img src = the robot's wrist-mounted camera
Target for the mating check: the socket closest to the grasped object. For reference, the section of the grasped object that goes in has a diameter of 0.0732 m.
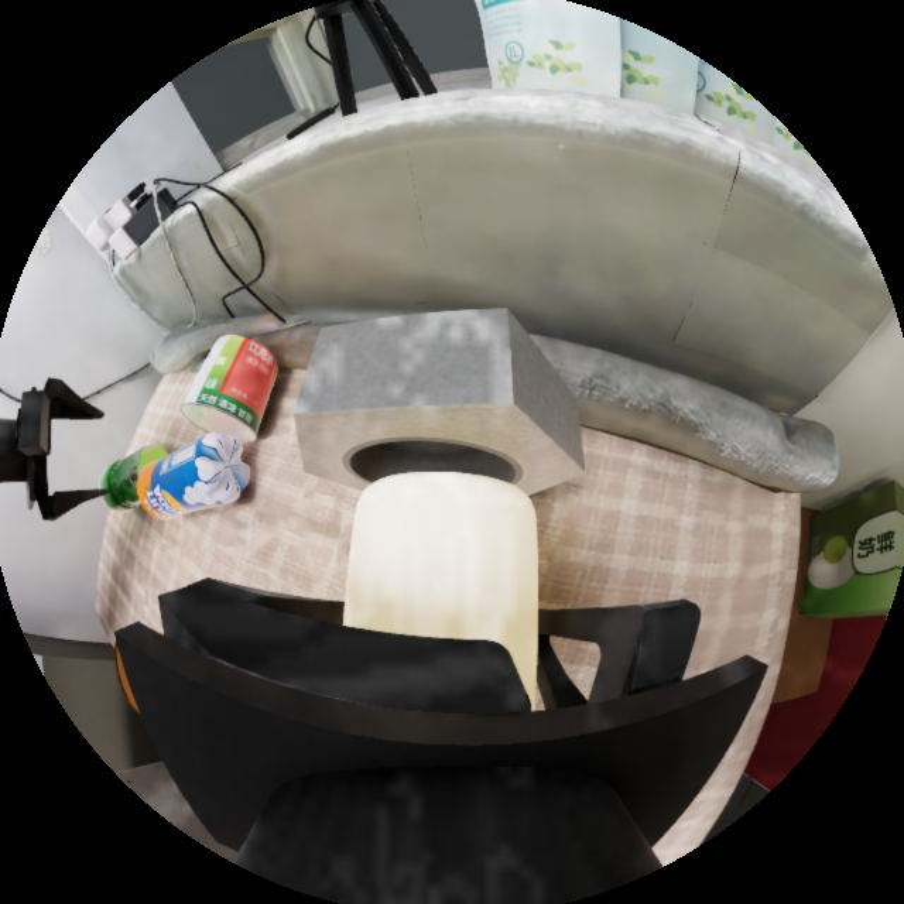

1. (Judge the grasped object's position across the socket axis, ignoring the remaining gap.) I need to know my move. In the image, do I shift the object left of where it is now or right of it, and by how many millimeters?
Left of it, 7.0 mm
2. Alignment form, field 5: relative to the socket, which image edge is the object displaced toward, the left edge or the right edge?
Right edge
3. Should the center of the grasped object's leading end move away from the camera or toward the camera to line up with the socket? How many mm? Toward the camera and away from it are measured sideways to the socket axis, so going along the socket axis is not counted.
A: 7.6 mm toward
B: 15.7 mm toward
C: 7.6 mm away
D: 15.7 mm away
D
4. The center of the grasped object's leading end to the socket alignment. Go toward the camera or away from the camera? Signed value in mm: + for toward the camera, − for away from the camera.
-15.7
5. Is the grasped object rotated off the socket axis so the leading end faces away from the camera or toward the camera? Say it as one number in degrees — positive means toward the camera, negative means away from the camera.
-2
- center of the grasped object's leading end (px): (446, 496)
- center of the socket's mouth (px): (432, 474)
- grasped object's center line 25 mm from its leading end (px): (443, 556)
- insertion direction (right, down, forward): [0.05, -0.93, 0.38]
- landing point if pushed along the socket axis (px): (448, 464)
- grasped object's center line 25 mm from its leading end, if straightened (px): (443, 556)
